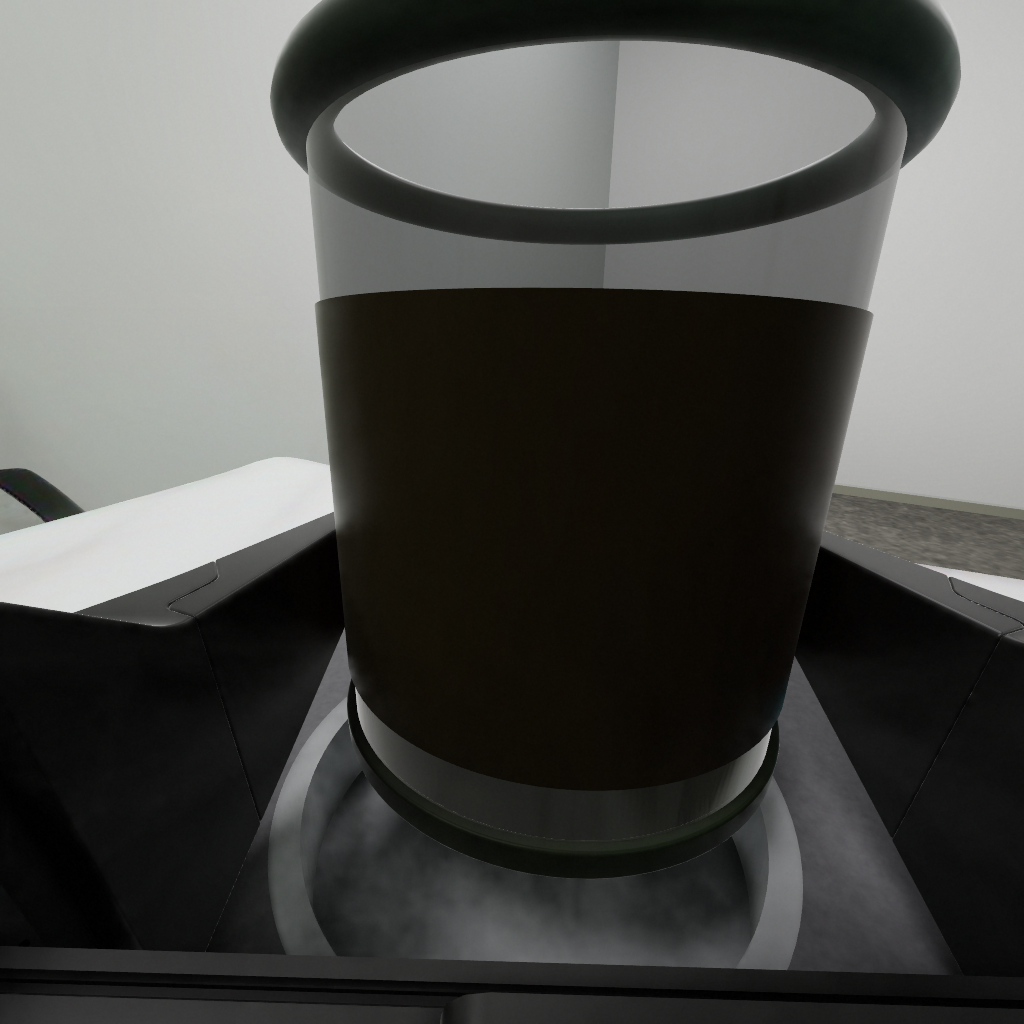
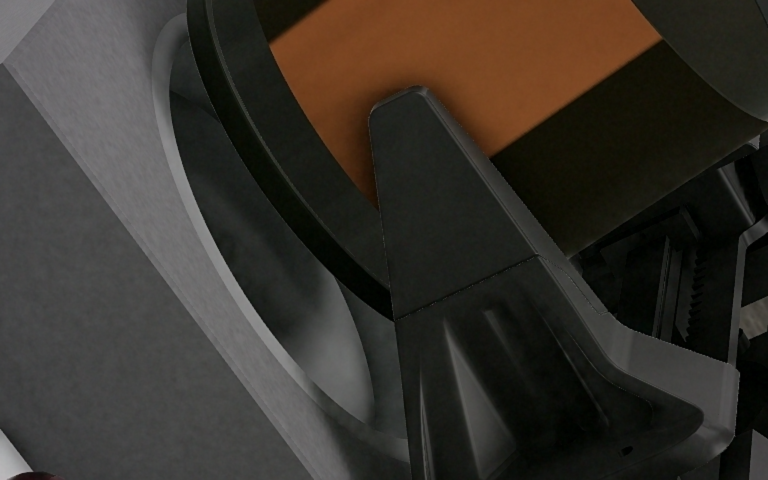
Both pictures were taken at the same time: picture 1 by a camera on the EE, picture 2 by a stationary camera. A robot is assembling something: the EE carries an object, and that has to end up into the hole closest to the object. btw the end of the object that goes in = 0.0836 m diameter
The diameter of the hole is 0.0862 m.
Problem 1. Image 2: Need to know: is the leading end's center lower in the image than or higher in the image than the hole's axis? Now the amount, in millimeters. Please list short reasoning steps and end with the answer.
Leading end at (334, 150), hole at (314, 234)
Gap along the axis ≈ 11.4 mm
Pushed straight in, it lands at (286, 179)
Its miss has a component of 61.0 px up in the image
Scale that way ≈ 5.34 px/mm
Offset = 61.0 / 5.34 = 11.4 mm
Answer: Higher, 11.4 mm
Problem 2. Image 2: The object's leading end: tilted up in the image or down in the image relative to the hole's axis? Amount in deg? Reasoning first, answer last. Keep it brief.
Leading end at (334, 150)
30 mm back along its center line: (459, 60)
If it were straight, that would be at (465, 69)
The difference has a component of 11.0 px up in the image
At about 5.47 px/mm, that's 11.0 / 5.47 = 2.0 mm
Its rear end leans asin(2.0 / 30) = 4° that way, so its leading end points down in the image
Answer: Down, 4 deg
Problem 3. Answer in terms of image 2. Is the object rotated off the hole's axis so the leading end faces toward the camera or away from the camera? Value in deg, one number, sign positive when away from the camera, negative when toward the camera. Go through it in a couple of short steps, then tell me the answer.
Leading end at (334, 150)
30 mm back along its center line: (459, 60)
If it were straight, that would be at (465, 69)
The difference has a component of 0.2 px toward the camera
At about 1.66 px/mm, that's 0.2 / 1.66 = 0.1 mm
Its rear end leans asin(0.1 / 30) = 0° that way
Answer: 0
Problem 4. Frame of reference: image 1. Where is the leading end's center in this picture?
(555, 690)
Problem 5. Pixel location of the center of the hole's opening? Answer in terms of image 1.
(531, 771)
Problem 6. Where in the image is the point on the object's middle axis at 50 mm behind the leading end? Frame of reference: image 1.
(569, 456)
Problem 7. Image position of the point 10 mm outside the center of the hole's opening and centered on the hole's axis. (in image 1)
(532, 732)
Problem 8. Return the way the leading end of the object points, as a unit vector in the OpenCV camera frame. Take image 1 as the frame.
[-0.03, 0.96, 0.29]
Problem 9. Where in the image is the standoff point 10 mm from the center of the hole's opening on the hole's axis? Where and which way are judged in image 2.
(357, 208)
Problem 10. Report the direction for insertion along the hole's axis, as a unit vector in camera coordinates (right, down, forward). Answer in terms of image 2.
[-0.80, 0.48, 0.35]
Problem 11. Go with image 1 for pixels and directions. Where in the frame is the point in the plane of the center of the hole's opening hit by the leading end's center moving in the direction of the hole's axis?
(553, 732)
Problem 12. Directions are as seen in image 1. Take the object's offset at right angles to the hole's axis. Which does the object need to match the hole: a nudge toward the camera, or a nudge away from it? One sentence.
It needs a nudge toward the camera.
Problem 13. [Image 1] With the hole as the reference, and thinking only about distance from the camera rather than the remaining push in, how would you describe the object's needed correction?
Closer to the camera
